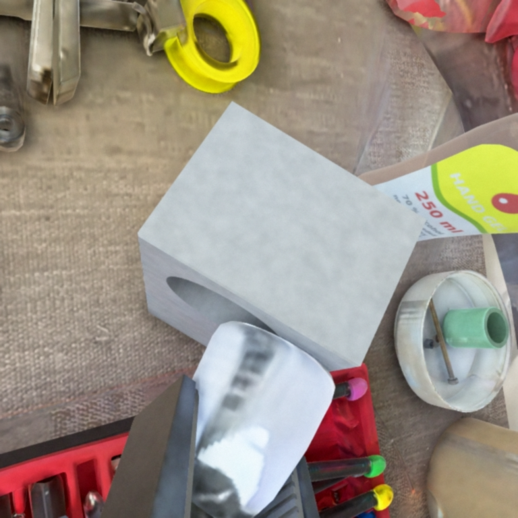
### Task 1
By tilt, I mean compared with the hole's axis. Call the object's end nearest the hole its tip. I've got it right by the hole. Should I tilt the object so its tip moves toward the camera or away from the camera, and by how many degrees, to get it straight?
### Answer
Tip toward the camera, 2.2°
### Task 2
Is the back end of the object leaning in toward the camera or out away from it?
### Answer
toward
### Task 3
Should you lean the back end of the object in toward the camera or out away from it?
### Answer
away
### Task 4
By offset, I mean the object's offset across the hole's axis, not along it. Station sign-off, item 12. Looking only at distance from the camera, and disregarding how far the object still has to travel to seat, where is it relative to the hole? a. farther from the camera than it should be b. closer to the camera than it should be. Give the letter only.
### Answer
a
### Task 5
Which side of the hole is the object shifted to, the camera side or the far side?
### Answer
The far side, 3.9 mm.
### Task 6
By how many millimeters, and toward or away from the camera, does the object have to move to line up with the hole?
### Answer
3.9 mm toward the camera.
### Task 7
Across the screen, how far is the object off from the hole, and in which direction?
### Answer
21.5 mm to the right
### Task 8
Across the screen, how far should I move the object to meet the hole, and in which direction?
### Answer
21.5 mm to the left
